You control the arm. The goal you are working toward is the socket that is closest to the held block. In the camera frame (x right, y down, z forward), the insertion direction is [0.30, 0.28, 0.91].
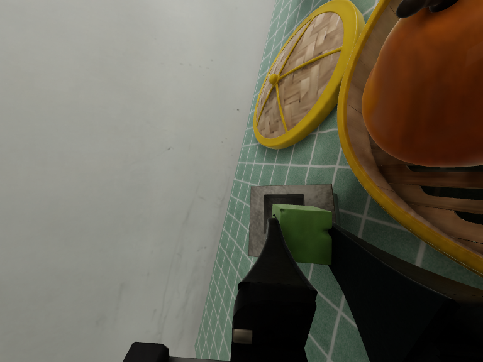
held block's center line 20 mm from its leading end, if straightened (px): [291, 224]
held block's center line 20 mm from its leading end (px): [300, 231]
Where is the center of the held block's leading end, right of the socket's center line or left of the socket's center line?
right
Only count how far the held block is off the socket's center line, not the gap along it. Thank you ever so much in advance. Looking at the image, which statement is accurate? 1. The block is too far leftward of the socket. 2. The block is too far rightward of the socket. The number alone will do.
2
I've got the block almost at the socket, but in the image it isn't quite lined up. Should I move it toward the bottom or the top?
top
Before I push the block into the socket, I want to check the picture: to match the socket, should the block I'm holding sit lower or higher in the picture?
higher
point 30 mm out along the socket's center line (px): [282, 210]
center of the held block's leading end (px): [291, 225]
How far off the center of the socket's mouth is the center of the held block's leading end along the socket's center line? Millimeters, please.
Hard to tell when looking along the axis: probably 4 to 20 mm. A side view would help.
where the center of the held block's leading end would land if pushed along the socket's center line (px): [291, 225]
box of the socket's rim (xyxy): [263, 194, 307, 237]
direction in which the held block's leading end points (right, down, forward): [0.01, 0.05, 1.00]
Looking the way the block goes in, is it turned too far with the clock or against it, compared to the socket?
With it
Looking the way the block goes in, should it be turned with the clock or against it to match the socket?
Against it
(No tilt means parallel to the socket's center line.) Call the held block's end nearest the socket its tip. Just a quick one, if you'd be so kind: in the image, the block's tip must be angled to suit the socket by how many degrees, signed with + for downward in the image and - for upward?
+14.4°
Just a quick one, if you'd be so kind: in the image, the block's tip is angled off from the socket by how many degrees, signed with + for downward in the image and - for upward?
-14.4°
